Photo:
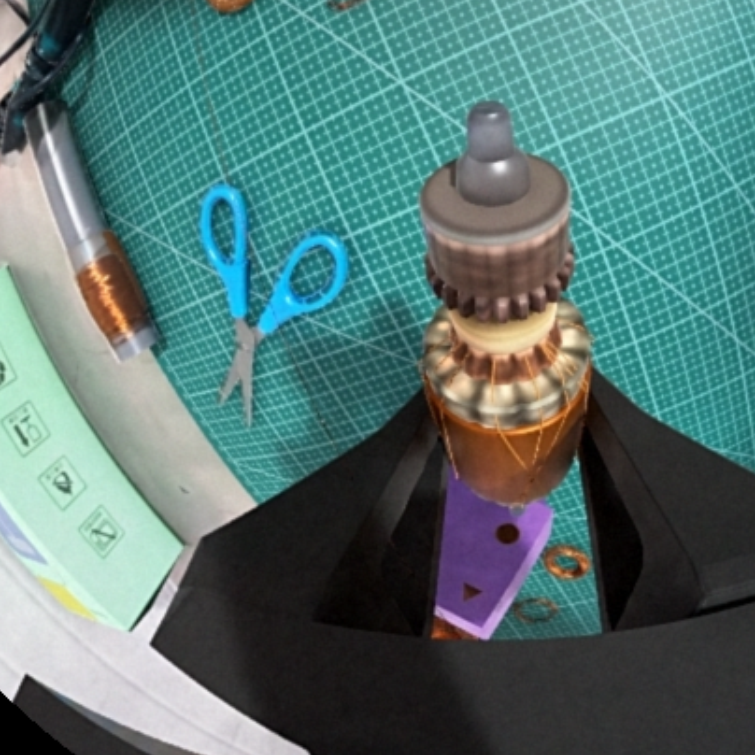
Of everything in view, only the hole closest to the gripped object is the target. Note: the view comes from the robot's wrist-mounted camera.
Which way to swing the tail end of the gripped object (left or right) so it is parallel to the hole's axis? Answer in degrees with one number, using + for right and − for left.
1
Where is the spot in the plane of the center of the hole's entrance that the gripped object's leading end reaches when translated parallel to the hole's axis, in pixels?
x=517, y=532
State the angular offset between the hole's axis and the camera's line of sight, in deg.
21°
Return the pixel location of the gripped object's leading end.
x=517, y=509
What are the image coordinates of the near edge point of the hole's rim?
x=507, y=543
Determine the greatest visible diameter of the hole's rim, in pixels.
23 px
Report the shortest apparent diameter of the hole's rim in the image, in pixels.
20 px
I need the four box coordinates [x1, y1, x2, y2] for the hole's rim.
[496, 523, 519, 543]
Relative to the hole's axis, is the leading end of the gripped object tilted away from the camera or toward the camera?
away
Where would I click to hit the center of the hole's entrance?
x=507, y=533
